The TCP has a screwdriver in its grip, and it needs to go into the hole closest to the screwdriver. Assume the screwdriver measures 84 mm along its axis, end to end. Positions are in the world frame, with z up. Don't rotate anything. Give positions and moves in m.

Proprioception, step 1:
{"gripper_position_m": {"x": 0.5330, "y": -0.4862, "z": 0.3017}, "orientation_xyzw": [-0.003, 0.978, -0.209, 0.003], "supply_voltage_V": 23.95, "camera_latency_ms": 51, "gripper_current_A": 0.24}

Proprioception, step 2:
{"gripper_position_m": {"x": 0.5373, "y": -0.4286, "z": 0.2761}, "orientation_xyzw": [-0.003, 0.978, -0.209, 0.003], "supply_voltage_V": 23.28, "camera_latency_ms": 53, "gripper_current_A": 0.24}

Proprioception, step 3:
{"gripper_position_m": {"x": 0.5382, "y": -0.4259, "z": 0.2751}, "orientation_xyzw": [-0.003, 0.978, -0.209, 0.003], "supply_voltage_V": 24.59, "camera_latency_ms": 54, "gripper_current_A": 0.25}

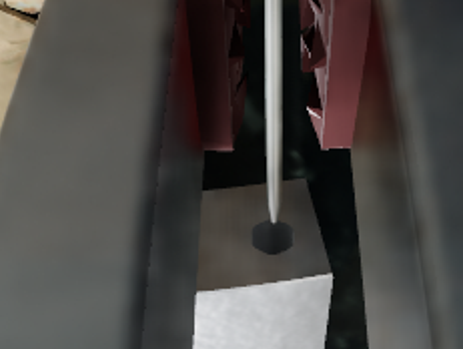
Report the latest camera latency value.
54 ms
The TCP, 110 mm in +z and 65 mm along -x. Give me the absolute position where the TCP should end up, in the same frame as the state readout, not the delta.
{"x": 0.4732, "y": -0.4259, "z": 0.3851}
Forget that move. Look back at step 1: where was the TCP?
{"x": 0.5330, "y": -0.4862, "z": 0.3017}
